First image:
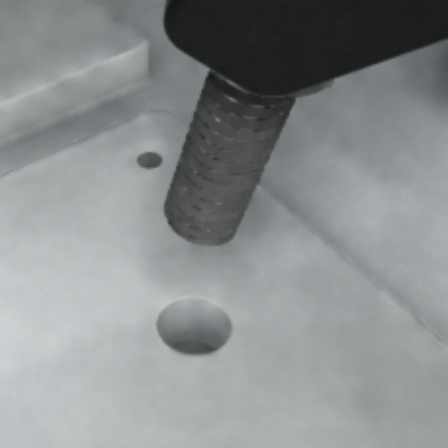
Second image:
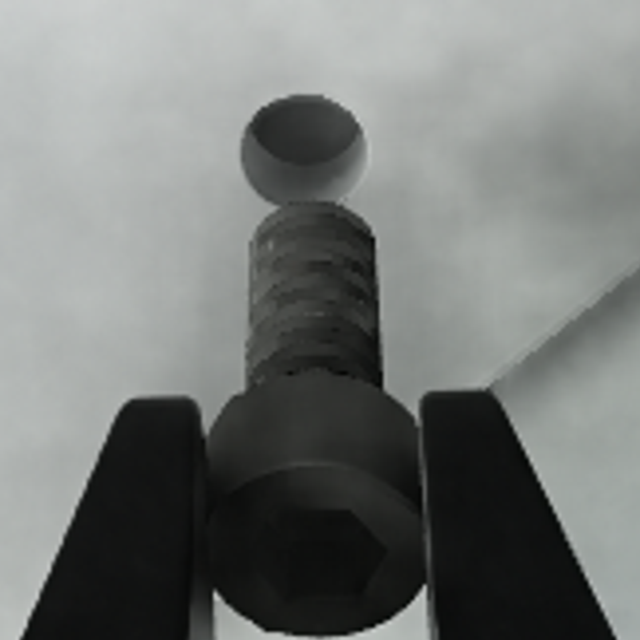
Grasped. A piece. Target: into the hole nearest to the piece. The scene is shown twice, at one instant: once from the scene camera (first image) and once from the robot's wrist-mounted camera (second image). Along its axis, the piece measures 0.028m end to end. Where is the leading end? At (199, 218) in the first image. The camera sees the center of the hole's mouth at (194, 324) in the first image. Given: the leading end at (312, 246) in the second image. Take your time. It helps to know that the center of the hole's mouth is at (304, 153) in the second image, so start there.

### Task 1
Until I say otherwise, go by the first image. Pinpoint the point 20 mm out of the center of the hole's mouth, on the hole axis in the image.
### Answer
(203, 204)
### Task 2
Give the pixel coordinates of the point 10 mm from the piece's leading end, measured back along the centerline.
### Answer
(228, 145)
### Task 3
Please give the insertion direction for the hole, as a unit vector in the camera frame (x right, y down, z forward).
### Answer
[0.09, 0.63, 0.77]
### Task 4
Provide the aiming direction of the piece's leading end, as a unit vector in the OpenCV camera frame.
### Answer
[-0.12, 0.60, 0.79]
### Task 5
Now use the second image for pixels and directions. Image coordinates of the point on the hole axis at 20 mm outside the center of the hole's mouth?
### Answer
(301, 267)
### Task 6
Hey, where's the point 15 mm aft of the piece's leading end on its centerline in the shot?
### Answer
(314, 396)
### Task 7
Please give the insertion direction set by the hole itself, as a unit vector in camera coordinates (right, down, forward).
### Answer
[0.07, -0.29, 0.95]
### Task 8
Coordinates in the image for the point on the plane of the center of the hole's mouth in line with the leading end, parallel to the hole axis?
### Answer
(313, 149)
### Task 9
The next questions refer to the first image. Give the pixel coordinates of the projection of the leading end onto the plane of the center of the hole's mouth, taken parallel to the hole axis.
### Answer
(191, 320)
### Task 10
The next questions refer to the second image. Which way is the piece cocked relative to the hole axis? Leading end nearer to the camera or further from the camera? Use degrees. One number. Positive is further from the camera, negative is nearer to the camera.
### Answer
-12.3
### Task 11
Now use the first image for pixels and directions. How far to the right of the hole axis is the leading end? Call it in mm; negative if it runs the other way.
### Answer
-0.3
